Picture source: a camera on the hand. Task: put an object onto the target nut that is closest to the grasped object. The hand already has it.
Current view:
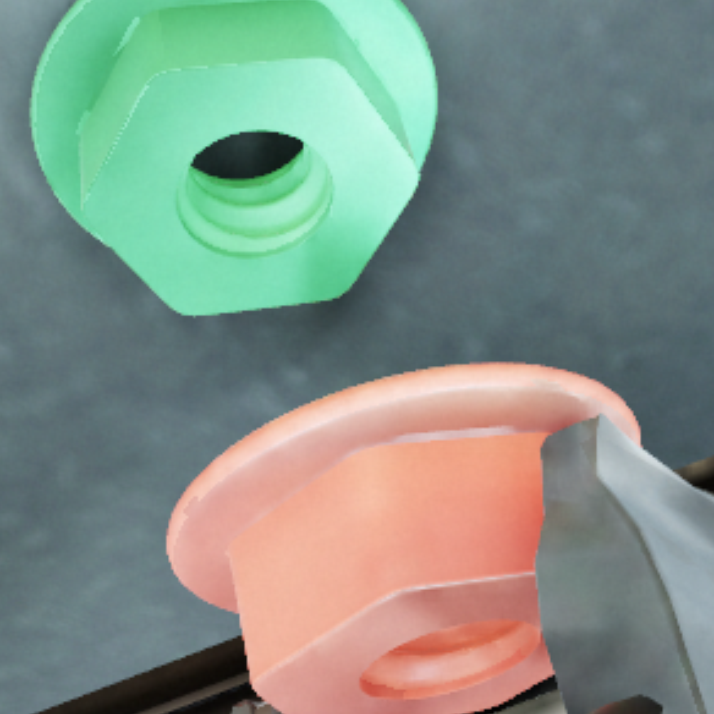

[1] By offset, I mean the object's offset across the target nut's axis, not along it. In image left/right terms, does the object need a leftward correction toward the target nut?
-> Yes

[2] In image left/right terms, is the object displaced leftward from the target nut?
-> No

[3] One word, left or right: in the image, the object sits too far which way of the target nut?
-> right

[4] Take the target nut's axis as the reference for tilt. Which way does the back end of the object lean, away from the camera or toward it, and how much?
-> Away from the camera, 16 degrees.

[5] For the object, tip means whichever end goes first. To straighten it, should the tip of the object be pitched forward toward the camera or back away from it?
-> The tip should be pitched back away from the camera.

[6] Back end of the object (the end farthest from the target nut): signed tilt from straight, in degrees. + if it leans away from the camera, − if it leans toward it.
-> 16°

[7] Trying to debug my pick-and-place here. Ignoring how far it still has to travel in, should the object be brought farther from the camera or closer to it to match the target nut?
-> Closer

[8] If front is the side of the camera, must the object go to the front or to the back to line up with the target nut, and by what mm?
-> To the front, 12 mm.
